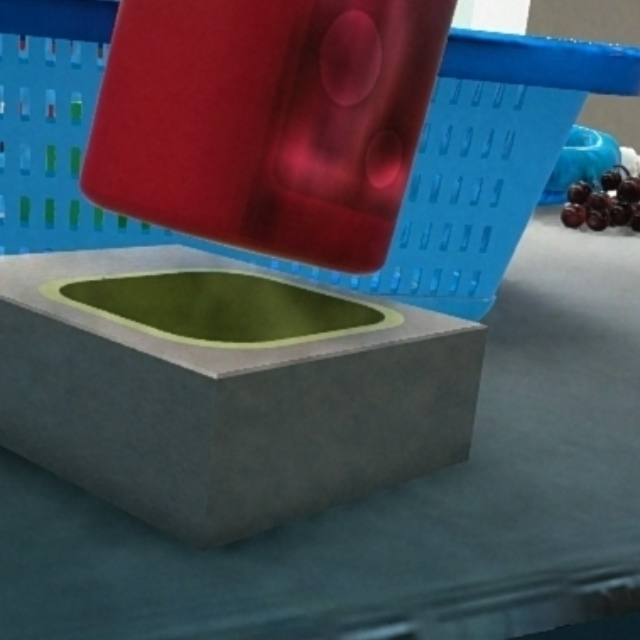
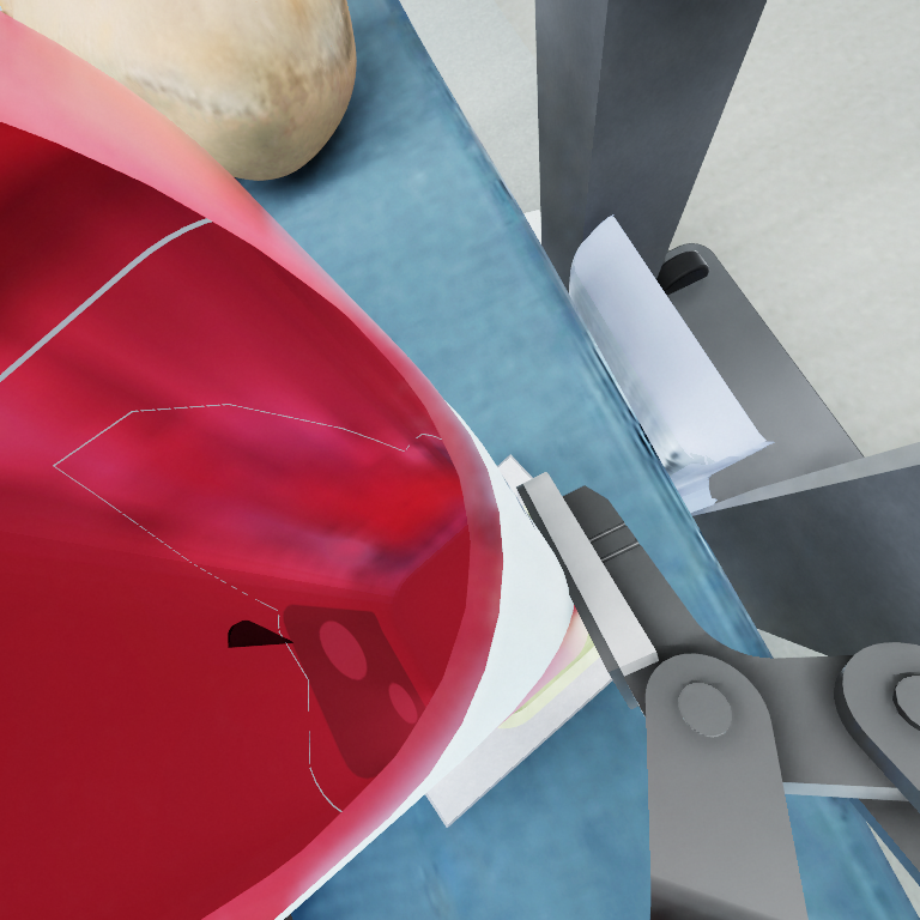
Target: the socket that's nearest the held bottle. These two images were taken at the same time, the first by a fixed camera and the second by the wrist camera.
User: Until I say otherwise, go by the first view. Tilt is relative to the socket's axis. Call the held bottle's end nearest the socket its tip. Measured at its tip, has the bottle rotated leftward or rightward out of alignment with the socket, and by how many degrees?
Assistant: Leftward, 10°
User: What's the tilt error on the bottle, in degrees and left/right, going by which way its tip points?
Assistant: 10° left
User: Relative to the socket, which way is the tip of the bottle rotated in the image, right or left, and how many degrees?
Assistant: Left, 10 degrees
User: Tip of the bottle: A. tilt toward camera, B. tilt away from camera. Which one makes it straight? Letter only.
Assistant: B
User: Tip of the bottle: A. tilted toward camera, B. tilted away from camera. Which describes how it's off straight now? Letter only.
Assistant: A
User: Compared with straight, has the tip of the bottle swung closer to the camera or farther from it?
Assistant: closer
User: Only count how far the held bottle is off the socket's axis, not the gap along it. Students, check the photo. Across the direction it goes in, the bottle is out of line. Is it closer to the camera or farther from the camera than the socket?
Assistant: Farther
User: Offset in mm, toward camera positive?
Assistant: -5.0 mm
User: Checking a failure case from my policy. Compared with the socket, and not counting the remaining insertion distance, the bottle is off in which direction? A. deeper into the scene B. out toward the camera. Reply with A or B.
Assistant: A
